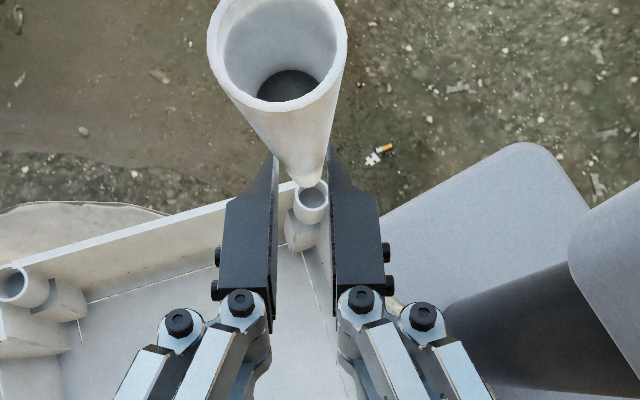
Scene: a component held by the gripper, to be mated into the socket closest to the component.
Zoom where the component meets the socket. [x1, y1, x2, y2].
[220, 60, 370, 210]
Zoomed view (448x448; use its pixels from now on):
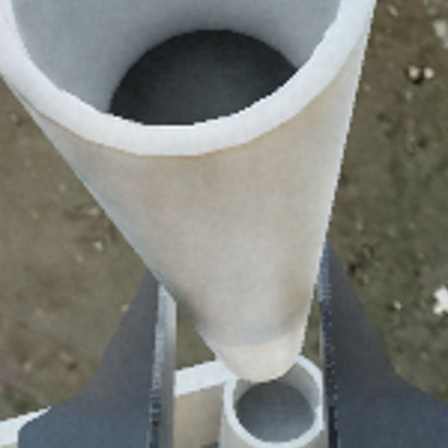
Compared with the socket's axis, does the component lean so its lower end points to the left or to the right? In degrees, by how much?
1° right
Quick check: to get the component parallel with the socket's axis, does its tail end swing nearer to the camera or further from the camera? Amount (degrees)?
14° further
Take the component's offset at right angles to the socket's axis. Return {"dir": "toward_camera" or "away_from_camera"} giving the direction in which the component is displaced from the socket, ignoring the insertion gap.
{"dir": "away_from_camera"}
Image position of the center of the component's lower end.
(258, 337)
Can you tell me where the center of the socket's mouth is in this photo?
(276, 400)
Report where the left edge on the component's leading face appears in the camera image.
(214, 330)
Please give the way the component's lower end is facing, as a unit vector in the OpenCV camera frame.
[-0.01, 0.01, 1.00]
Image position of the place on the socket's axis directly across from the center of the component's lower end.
(283, 366)
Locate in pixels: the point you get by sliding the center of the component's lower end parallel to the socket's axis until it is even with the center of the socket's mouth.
(253, 373)
